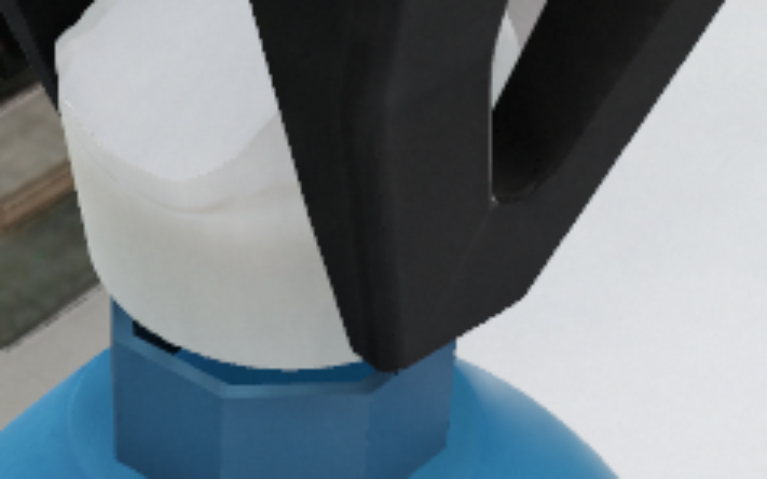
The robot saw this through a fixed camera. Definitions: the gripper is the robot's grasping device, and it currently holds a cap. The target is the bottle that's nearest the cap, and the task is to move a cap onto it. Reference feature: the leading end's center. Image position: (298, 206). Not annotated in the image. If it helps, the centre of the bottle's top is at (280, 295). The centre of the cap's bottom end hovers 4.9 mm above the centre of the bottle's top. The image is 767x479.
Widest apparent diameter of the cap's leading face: 426 px
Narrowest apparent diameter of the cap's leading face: 307 px
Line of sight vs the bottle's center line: 56°
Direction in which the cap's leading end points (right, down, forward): [0.06, 0.66, 0.75]
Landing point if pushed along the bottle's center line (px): (296, 262)
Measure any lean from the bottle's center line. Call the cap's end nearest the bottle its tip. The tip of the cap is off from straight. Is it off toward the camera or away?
away
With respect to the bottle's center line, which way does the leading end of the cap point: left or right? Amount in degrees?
Right, 5°
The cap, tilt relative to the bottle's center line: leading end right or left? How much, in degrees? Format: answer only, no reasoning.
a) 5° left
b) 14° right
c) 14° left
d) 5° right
d
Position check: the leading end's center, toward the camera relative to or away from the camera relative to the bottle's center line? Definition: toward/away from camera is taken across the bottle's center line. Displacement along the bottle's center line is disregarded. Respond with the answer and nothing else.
Away
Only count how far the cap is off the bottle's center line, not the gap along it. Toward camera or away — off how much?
4.6 mm away from the camera.
